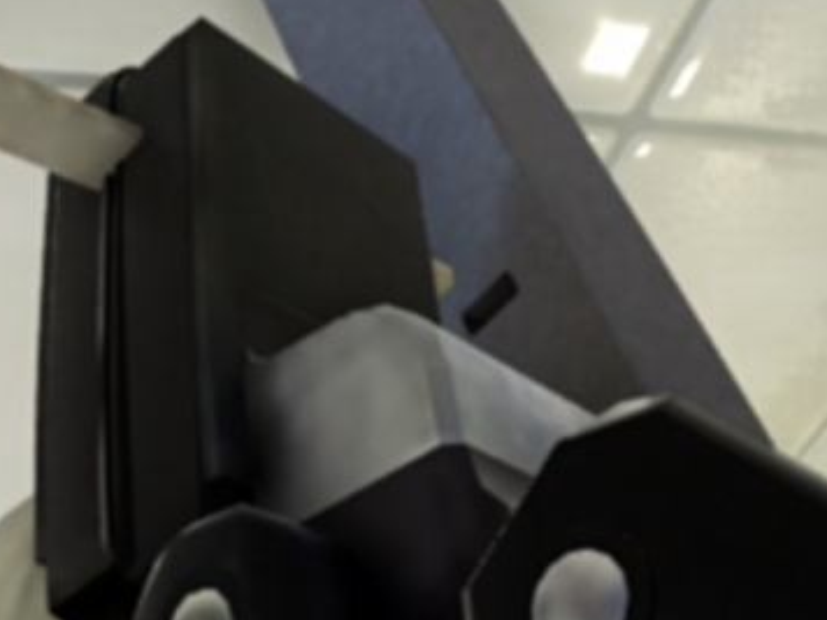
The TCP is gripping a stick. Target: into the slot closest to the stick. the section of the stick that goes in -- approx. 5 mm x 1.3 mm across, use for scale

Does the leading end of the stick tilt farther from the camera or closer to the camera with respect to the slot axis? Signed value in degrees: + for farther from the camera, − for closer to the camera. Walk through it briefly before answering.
If it were straight, the stick would be seen about 46° from end-on
It's seen about 40° from end-on
Its tail end leans 46 - 40 = 6° closer to the camera, so its leading end points farther from the camera
So: 6
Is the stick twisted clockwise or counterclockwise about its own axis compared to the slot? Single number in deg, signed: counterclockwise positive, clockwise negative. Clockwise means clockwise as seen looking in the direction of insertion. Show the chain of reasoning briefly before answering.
Across its leading end, its midline runs from (412, 312) to (455, 272)
Matched to the slot, that would run from (412, 312) to (456, 273)
So it's rolled about 2° counterclockwise
So: 2
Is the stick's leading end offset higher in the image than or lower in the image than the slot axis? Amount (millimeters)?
lower, 0.5 mm
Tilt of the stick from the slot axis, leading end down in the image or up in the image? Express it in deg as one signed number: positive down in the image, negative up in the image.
3
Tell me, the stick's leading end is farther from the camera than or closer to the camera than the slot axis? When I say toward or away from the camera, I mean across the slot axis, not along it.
closer
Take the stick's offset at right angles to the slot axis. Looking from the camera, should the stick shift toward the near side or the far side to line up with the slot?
Far side
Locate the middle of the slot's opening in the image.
(489, 303)
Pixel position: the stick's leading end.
(434, 292)
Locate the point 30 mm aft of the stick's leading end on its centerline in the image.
(147, 175)
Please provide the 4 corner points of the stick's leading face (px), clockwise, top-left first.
(409, 306), (452, 266), (459, 278), (415, 318)
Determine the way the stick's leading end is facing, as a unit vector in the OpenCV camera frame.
[0.61, 0.28, 0.75]
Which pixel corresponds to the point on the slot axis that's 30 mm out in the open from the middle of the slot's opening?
(218, 217)
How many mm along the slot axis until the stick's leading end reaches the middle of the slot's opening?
12.5 mm
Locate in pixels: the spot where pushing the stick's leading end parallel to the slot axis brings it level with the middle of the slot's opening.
(535, 324)
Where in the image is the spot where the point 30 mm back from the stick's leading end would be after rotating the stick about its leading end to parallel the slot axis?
(115, 192)
